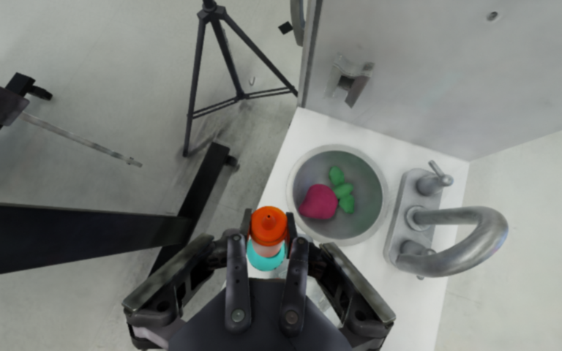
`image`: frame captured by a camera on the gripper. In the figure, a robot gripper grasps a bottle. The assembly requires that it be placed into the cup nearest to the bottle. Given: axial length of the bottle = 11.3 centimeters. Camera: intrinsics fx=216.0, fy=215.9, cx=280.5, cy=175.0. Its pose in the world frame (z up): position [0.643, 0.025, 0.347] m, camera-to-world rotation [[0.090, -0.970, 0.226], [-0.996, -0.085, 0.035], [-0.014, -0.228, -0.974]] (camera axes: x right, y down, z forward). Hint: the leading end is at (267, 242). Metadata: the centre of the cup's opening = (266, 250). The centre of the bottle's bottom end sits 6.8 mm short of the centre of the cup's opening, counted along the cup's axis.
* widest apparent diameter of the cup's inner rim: 39 px
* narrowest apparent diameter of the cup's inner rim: 37 px
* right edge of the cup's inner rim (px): (284, 250)
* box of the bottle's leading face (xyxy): [252, 227, 281, 257]
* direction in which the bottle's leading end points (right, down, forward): [-0.07, 0.45, 0.89]
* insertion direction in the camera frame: [0.01, 0.23, 0.97]
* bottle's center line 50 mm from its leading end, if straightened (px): (263, 245)
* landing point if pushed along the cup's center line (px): (267, 241)
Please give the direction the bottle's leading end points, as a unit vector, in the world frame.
[-0.24, 0.07, -0.97]
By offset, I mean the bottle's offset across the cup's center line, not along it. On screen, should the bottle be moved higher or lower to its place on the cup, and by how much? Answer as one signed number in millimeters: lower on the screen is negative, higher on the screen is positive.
-10.4 mm
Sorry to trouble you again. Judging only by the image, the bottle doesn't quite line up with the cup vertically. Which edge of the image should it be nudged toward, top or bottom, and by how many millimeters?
Bottom, 10.4 mm
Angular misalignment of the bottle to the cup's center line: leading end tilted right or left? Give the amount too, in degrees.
left, 5°
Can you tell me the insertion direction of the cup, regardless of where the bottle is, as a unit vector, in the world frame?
[0.00, 0.00, -1.00]
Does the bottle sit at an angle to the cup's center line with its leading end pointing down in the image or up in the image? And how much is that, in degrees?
down, 13°
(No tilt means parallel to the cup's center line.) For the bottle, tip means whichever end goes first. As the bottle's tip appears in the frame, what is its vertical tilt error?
Tip tilted down
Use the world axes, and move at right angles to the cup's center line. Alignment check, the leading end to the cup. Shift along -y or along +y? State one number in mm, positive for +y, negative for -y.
0.8
